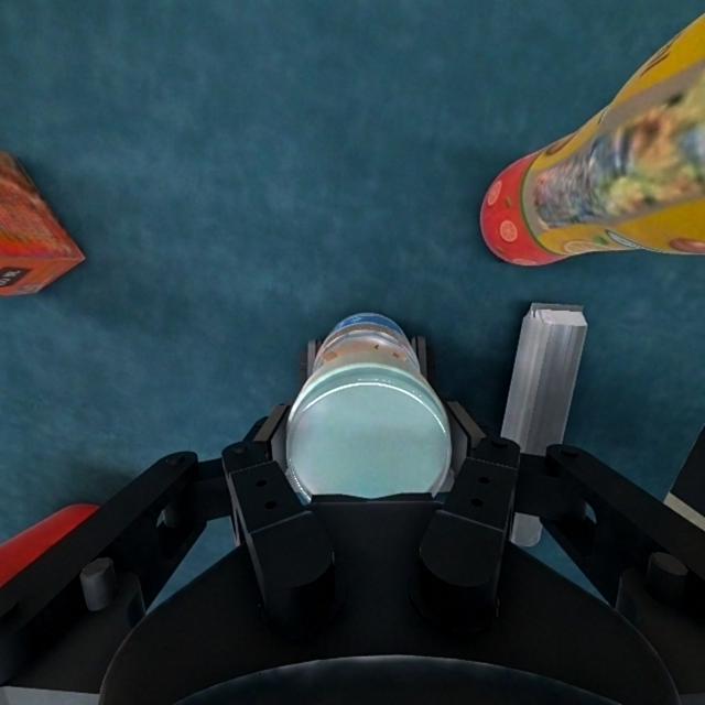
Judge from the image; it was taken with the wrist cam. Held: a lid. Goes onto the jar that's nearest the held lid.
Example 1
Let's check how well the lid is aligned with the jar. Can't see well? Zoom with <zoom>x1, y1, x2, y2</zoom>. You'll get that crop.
<zoom>210, 270, 490, 550</zoom>
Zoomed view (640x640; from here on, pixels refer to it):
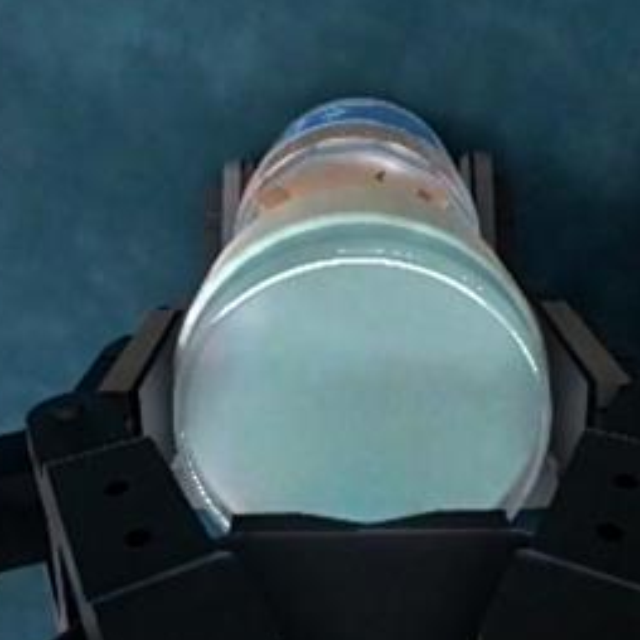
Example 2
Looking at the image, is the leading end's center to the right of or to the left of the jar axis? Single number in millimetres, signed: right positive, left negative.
0
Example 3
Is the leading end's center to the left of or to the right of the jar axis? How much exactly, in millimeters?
0 mm
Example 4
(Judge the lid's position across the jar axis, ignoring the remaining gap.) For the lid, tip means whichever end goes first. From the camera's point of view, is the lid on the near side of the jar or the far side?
The far side.
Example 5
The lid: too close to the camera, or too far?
Too far
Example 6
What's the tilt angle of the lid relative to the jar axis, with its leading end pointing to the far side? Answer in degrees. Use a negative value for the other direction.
+1
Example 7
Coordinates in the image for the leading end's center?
(357, 345)
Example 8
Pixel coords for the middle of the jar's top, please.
(355, 274)
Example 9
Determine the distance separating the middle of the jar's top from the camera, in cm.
17.9 cm
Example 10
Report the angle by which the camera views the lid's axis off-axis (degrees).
24
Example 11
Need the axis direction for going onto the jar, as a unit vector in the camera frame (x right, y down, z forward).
[0.04, -0.23, 0.97]
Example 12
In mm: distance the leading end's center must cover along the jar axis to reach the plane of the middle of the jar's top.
26 mm
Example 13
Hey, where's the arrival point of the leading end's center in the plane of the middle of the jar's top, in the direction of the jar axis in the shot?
(357, 298)
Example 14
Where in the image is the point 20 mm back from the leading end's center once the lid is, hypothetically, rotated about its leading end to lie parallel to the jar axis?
(356, 393)
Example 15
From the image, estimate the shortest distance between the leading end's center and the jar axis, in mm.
6
